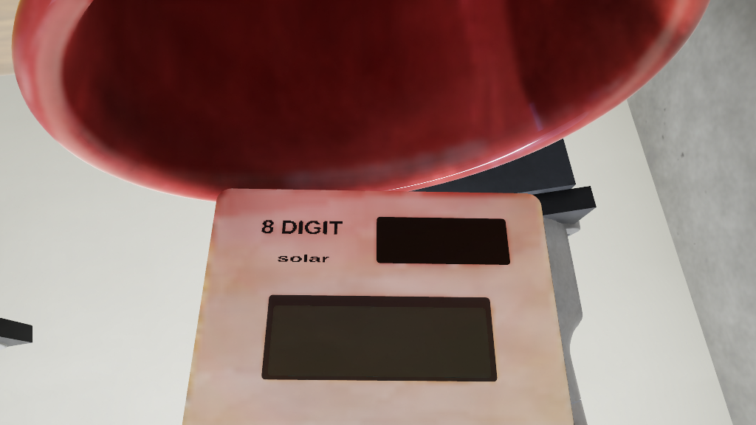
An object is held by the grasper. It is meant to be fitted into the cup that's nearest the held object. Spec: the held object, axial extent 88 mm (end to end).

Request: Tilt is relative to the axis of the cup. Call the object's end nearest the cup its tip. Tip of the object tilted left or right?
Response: Right
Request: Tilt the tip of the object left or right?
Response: Left
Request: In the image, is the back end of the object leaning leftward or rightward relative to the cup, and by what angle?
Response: Leftward, 10°
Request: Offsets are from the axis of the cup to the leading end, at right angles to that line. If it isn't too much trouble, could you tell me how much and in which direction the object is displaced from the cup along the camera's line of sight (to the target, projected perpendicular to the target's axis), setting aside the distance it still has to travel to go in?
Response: 22.2 mm away from the camera
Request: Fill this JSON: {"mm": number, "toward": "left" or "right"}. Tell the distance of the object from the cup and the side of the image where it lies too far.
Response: {"mm": 2.1, "toward": "left"}
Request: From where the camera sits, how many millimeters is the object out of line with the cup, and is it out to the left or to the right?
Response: 2.1 mm, to the left
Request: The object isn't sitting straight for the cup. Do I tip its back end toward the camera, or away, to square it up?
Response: Away
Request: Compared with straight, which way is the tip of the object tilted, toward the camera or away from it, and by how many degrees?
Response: Away from the camera, 15°
